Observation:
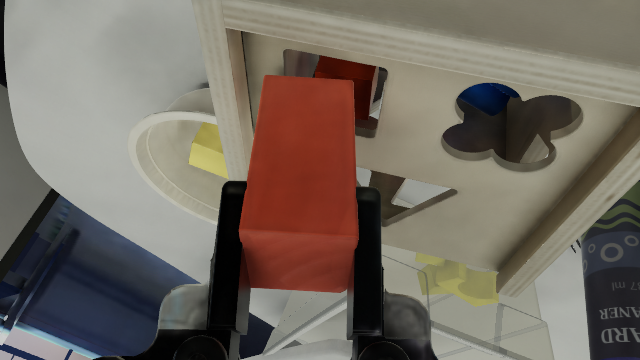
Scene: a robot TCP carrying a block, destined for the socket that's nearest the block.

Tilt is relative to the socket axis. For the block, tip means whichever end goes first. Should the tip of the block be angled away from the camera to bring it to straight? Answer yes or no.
no
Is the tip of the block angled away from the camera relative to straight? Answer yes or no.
yes
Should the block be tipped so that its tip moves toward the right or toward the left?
Its tip should move toward the right.
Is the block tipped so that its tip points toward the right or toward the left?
Its tip points toward the left.
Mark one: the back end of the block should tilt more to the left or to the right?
left
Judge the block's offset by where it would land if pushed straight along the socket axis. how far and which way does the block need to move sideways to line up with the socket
7 mm right
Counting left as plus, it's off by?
7 mm
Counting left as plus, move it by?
-7 mm
